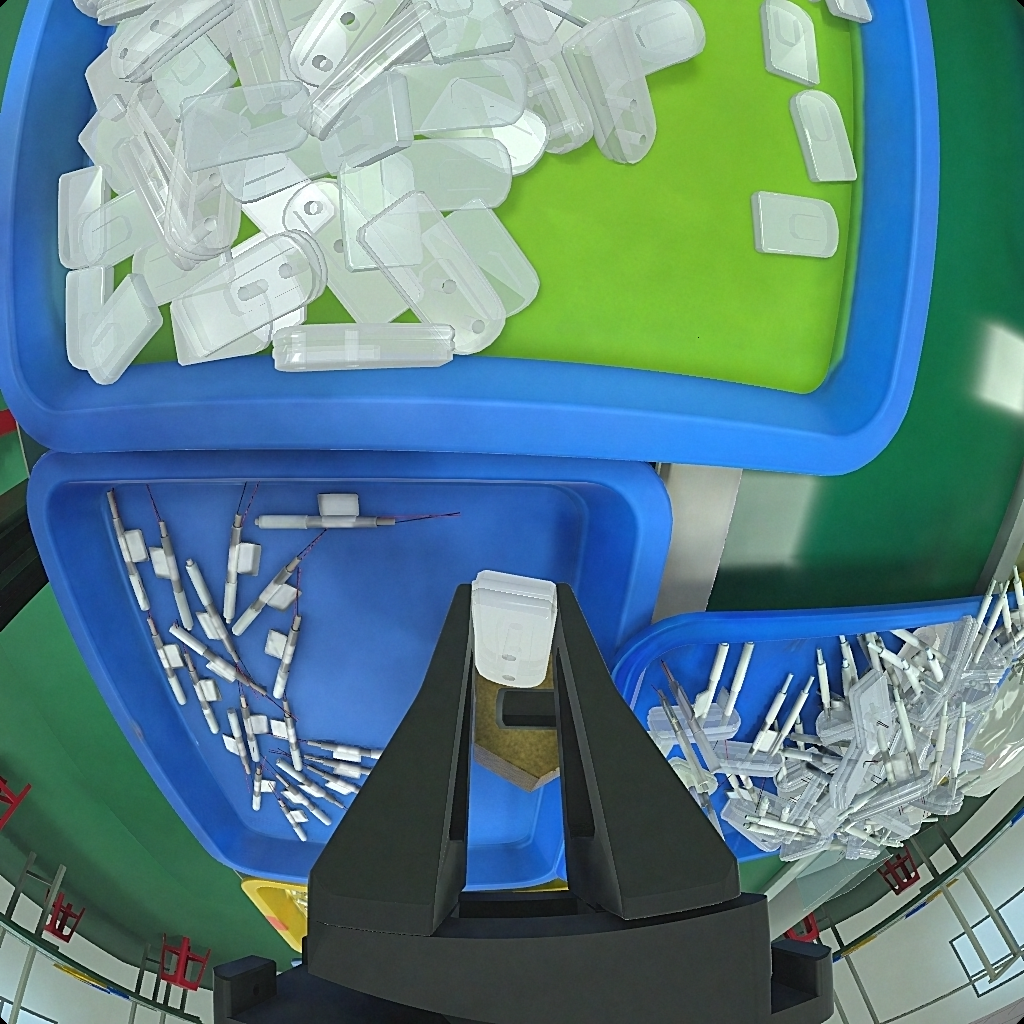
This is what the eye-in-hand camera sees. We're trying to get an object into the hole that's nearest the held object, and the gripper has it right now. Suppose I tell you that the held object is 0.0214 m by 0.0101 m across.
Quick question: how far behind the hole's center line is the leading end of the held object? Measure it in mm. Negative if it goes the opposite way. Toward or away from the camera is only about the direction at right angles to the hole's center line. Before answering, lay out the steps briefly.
Leading end at (511, 672), hole at (538, 708)
Gap along the axis ≈ 8.3 mm
Pushed straight in, it lands at (510, 682)
Its miss has a component of 18.5 px away from the viewer
Scale that way ≈ 2.81 px/mm
Offset = 18.5 / 2.81 = 6.6 mm
Answer: +6.6

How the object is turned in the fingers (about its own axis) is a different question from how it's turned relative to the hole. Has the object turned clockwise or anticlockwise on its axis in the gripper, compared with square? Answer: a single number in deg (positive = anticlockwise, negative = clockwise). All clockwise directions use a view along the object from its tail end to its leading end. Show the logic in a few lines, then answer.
Across its leading end, its midline runs from (493, 669) to (530, 676)
Square in the fingers, that would run from (492, 673) to (531, 672)
So it's rolled about 13° clockwise
Answer: -13

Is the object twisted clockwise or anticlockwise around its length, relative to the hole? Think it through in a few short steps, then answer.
Across its leading end, its midline runs from (493, 669) to (530, 676)
Matched to the hole, that would run from (492, 672) to (531, 672)
So it's rolled about 12° clockwise
Answer: Clockwise

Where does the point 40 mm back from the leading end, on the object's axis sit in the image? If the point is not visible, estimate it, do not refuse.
(513, 609)

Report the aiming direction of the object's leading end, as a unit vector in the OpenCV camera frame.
[-0.01, 0.67, 0.74]

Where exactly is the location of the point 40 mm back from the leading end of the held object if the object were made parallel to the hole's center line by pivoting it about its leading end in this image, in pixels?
(523, 612)
